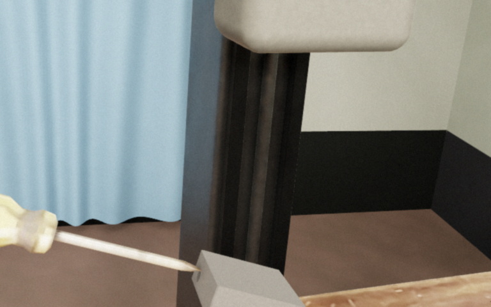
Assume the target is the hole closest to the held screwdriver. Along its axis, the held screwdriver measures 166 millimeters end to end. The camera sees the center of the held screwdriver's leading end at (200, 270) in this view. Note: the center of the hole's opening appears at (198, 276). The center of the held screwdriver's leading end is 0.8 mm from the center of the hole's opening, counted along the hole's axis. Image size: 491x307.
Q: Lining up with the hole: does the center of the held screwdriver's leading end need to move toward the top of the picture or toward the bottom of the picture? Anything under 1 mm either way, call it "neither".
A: down

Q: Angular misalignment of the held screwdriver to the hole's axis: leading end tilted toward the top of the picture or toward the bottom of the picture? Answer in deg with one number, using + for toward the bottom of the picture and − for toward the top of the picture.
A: -0.6

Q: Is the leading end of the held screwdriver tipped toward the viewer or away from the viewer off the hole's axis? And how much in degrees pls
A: toward, 0.5 degrees

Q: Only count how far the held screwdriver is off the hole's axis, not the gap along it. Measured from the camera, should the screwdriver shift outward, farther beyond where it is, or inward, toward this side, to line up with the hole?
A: Outward

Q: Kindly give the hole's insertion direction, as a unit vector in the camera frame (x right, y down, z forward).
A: [0.92, 0.28, 0.27]

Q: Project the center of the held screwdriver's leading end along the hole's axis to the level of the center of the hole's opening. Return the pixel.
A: (202, 270)

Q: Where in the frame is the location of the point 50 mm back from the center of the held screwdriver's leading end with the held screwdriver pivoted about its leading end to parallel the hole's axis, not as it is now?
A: (97, 243)
